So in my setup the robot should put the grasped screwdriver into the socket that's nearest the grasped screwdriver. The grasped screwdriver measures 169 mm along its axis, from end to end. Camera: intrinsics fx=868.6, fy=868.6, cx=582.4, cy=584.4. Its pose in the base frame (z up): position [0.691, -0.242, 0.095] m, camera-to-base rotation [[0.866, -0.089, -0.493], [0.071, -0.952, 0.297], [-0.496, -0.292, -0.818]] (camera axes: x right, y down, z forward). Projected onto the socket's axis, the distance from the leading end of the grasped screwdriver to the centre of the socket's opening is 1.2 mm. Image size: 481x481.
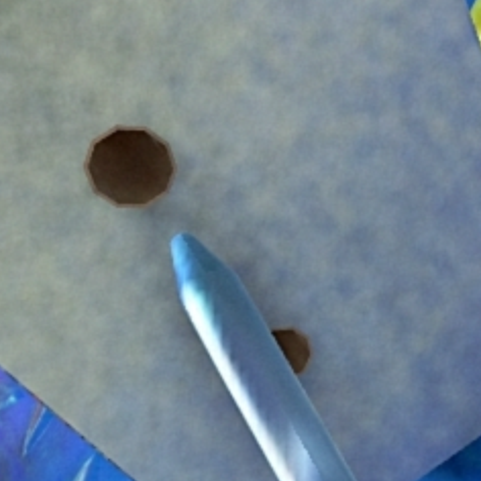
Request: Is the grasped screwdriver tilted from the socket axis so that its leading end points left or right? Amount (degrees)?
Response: left, 2 deg

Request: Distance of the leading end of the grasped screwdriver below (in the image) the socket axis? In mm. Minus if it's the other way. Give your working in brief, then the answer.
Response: Leading end at [182, 241], socket at [131, 168]
Gap along the axis ≈ 1.2 mm
Pushed straight in, it lands at [178, 235]
Its miss has a component of 77.6 px down in the image
Scale that way ≈ 11.1 px/mm
Offset = 77.6 / 11.1 = 7.0 mm
=> 7.0

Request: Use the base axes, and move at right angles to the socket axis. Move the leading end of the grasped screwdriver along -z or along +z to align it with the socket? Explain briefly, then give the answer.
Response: Move right ≈ -1.8 mm, along [0.60, 0.55, -0.59]
Move down in the image ≈ -7.0 mm, along [-0.43, -0.40, -0.81]
z: -1.8 × -0.59 + -7.0 × -0.81 = 6.7 mm
=> +z

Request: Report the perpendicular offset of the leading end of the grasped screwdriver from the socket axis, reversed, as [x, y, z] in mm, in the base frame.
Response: [1.9, 1.8, 6.7]

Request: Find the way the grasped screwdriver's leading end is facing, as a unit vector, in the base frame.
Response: [-0.49, 0.81, 0.32]

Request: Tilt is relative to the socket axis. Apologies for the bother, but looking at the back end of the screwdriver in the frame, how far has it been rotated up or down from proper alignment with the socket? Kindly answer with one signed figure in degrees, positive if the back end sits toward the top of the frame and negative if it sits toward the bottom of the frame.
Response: -22°

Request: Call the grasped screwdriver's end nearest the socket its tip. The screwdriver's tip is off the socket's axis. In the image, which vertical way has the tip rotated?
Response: Up
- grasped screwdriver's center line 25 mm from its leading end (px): [298, 443]
